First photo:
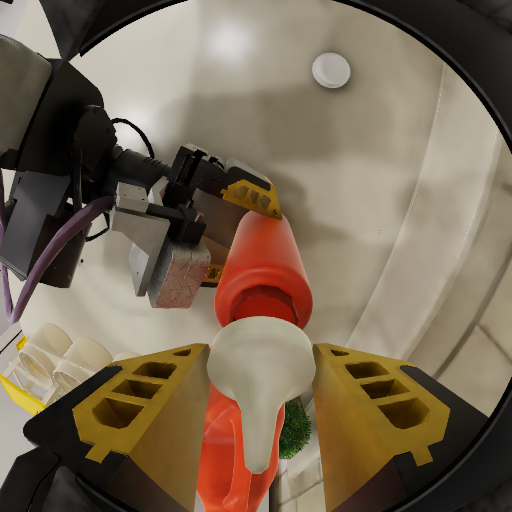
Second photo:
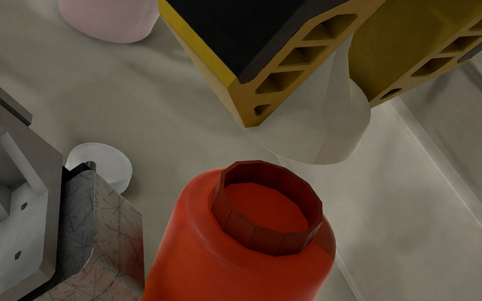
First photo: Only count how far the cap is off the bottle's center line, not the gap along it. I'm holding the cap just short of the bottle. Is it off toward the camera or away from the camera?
It's off toward the camera.
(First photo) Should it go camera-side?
No.
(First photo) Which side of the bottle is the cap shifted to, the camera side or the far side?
The camera side, 5 mm.
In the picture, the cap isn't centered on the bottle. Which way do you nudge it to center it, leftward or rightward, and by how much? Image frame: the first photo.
Rightward, 1 mm
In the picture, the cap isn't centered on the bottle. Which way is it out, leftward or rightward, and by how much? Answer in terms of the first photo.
Leftward, 1 mm
